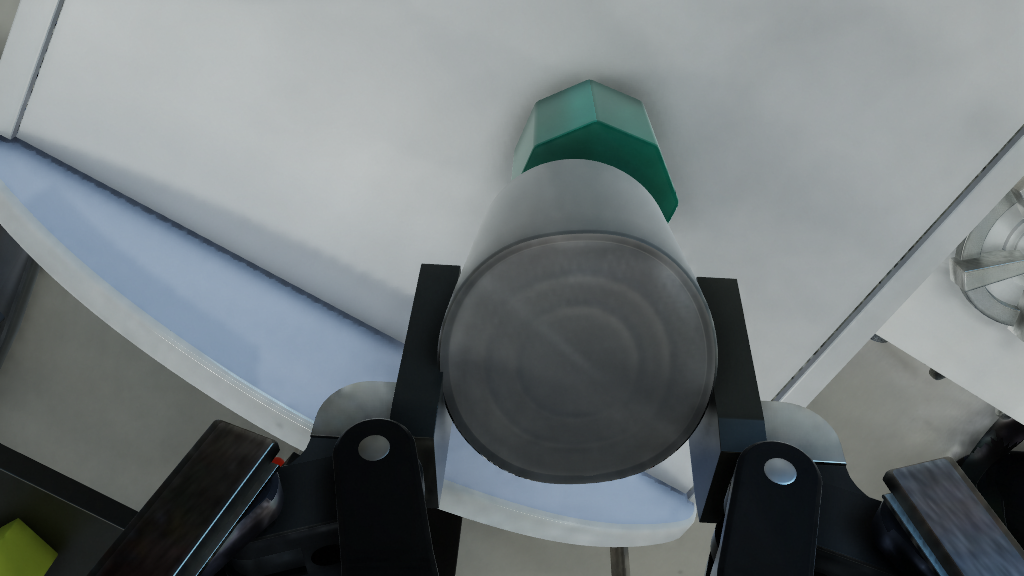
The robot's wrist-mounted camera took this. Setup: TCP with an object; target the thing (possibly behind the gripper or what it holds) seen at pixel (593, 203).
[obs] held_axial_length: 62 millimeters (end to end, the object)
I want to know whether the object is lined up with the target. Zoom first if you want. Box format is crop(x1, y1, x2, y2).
crop(300, 16, 860, 576)
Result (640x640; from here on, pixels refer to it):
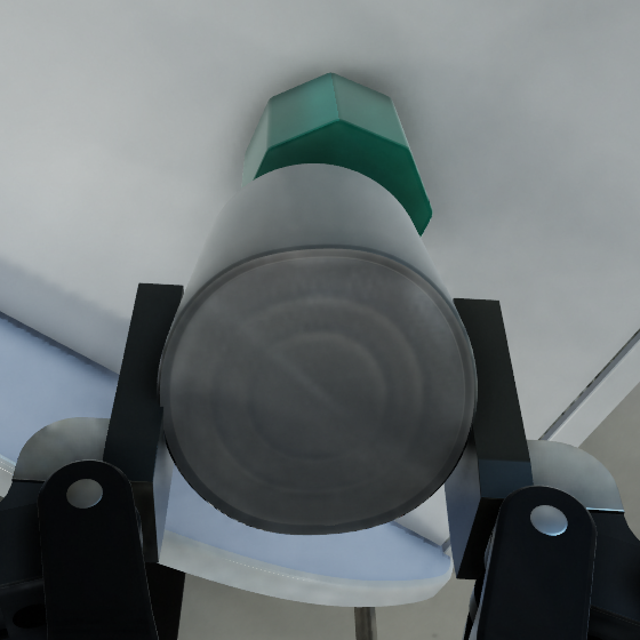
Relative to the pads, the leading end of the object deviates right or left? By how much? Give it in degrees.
right, 1°
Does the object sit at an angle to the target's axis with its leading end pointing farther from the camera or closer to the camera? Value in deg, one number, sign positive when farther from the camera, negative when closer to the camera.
9
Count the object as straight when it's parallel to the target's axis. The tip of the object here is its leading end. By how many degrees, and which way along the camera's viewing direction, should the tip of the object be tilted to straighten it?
9° toward the camera
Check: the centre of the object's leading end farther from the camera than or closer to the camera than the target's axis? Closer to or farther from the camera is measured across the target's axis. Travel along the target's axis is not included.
farther
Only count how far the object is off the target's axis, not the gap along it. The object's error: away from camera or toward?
Away from the camera.
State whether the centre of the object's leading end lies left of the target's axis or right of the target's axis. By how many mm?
left, 5.8 mm
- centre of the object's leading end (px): (312, 272)
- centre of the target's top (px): (335, 214)
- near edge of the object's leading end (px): (301, 162)
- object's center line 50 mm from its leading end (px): (314, 368)
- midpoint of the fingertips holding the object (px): (312, 329)
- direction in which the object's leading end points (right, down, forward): [0.06, -0.32, 0.95]
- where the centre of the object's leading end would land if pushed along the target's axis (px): (309, 231)
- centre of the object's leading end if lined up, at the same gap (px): (340, 253)
